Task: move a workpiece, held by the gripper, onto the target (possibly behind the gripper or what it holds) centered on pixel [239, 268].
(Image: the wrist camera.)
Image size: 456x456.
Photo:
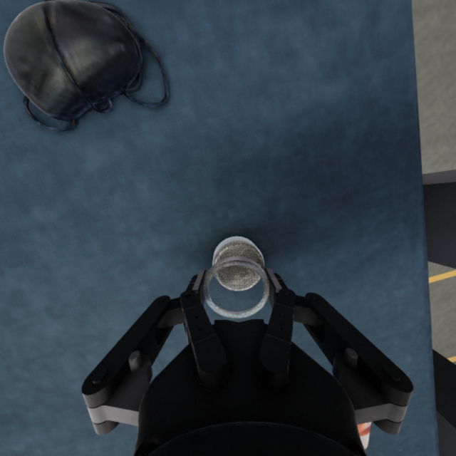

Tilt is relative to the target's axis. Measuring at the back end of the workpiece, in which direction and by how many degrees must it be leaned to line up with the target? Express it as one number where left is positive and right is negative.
-4.2°

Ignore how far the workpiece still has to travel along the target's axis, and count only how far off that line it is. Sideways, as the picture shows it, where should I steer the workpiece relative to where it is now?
Further right

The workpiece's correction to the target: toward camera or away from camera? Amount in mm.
Toward camera, 9 mm.

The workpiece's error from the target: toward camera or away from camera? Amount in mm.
Away from camera, 9 mm.

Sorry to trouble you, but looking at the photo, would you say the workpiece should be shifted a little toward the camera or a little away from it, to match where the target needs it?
toward
